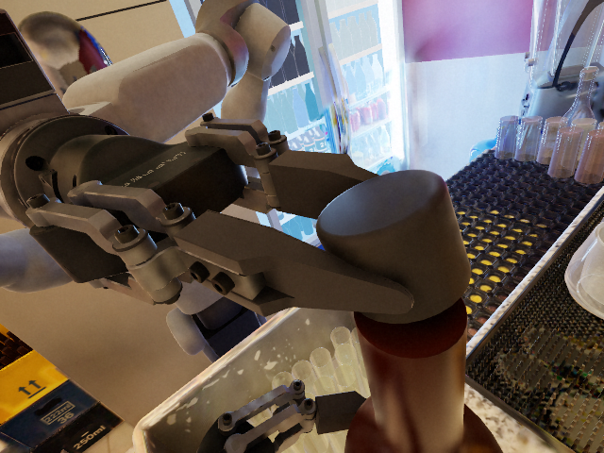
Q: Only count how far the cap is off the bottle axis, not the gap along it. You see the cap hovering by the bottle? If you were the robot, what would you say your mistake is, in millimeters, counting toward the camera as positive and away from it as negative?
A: -5.1 mm
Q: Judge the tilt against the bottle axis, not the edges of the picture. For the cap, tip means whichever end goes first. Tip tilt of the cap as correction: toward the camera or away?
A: As correction, the tip should be tilted 6° away from the camera.
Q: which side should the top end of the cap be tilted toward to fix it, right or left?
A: right
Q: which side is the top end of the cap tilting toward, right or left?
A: left
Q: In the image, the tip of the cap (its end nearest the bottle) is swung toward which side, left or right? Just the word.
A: right
